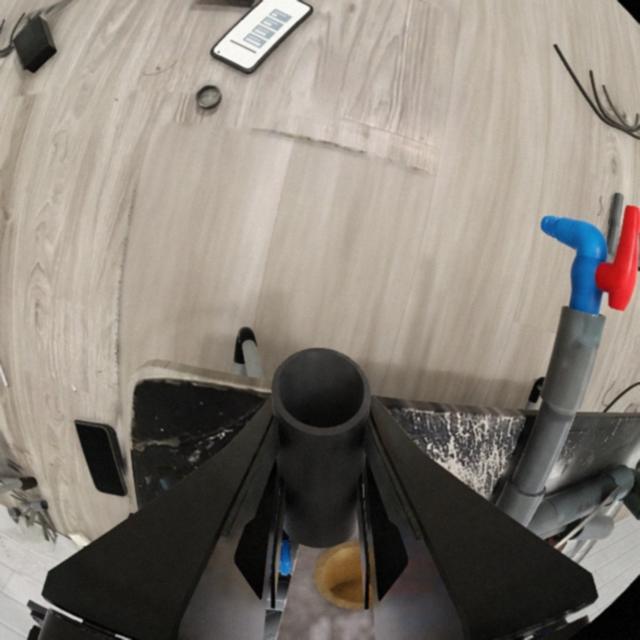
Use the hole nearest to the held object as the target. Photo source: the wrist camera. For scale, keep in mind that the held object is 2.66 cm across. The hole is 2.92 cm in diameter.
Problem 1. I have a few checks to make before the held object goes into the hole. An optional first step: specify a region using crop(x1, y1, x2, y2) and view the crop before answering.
crop(110, 270, 480, 640)
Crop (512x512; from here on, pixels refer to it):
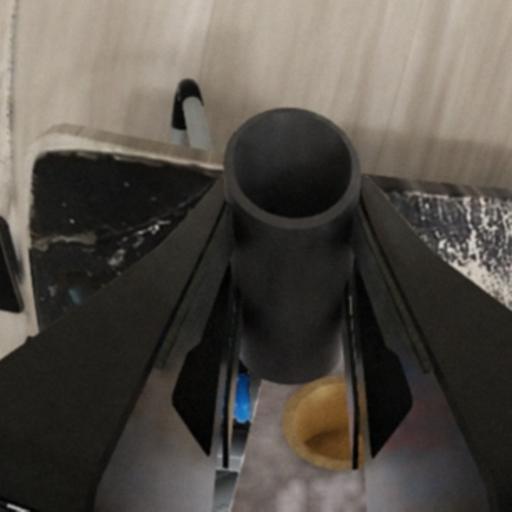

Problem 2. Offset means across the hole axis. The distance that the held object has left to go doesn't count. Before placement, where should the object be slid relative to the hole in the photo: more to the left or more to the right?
It should be slid more to the right.

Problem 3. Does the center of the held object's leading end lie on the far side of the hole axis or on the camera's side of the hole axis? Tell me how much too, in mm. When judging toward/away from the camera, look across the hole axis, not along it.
Far side, 2.5 mm

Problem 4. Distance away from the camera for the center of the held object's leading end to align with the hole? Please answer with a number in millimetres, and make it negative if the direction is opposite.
-2.5

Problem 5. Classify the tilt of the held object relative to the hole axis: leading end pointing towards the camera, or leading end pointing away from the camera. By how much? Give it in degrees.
0 degrees
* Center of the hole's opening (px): (344, 419)
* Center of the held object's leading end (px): (290, 345)
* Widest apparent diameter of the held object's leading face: 106 px
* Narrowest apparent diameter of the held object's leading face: 75 px
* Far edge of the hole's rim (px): (344, 383)
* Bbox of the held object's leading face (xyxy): [237, 310, 343, 385]
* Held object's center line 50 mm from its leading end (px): (292, 175)
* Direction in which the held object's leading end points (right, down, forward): [-0.01, 0.97, 0.24]
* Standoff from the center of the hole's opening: 32.4 mm
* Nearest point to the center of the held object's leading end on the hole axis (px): (352, 354)
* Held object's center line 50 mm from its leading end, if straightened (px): (288, 175)
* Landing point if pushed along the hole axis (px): (291, 411)
